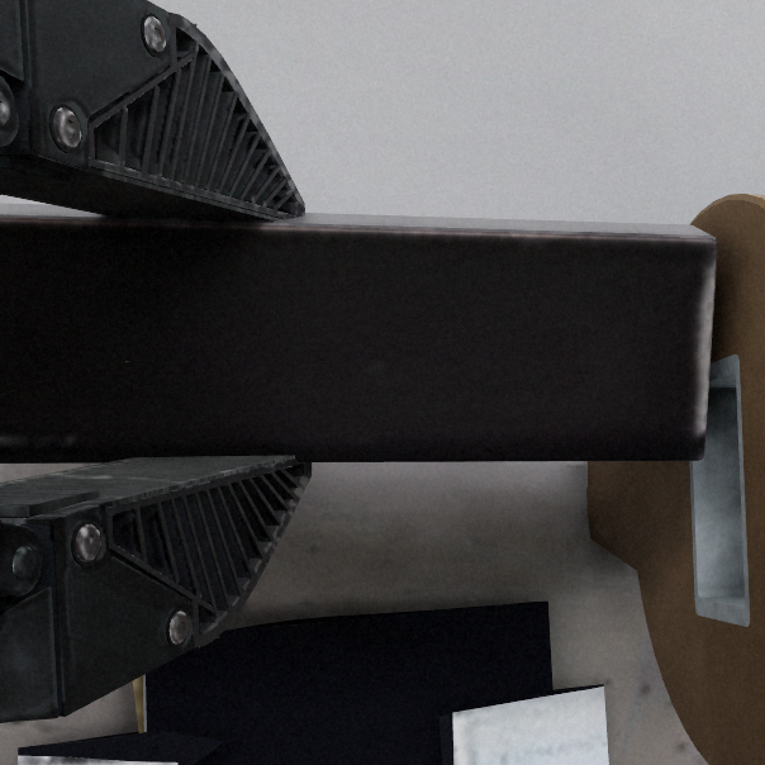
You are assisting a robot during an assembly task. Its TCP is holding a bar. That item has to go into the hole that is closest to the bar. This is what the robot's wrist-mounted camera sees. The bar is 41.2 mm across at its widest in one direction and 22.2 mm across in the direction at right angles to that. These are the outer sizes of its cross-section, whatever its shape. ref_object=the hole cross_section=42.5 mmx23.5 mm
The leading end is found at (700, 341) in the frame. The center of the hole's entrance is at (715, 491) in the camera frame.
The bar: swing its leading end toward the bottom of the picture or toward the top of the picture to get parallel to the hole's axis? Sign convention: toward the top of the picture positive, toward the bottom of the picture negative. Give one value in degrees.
1

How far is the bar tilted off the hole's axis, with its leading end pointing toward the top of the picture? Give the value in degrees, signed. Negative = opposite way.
-1

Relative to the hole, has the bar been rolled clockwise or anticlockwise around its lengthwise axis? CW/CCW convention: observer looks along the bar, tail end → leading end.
Clockwise

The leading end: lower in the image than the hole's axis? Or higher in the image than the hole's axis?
Higher

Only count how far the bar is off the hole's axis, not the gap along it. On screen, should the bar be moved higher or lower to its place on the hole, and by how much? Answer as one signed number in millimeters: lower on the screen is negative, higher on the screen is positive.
-29 mm

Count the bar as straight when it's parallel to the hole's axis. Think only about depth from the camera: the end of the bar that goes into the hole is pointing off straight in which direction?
Toward the camera

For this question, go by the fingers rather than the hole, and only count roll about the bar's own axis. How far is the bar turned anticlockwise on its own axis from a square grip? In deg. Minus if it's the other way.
-11

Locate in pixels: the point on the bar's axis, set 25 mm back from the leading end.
(568, 339)

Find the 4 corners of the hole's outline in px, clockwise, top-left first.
(689, 387), (735, 372), (745, 608), (698, 598)

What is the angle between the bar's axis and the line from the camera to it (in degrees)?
78°

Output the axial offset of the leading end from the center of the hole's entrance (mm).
3 mm

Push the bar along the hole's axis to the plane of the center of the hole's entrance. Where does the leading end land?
(714, 341)
